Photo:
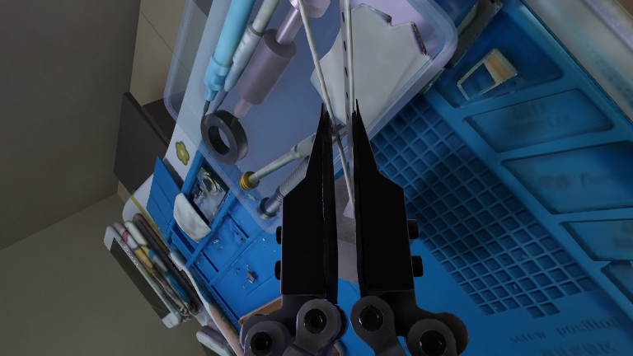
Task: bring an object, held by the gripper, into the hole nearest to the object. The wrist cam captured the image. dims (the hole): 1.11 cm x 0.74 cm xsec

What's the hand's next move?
Swing the object's back end 11.6° toward the viewer, pivoting on its leading end. Roll it 32.9° clockwise, as seen from its back end. Then guide it straight in.
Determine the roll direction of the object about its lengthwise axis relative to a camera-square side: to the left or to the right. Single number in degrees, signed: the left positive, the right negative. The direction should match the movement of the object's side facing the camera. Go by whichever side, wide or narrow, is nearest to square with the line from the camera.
-6.1
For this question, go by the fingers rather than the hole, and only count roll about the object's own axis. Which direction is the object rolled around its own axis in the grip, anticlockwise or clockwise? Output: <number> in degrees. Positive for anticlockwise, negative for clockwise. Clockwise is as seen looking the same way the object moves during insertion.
11.7
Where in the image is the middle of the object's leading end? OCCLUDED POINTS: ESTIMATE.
(354, 203)
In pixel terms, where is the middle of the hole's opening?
(355, 206)
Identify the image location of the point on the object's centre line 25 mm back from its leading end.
(347, 157)
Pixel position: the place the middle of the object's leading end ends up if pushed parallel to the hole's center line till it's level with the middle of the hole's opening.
(354, 206)
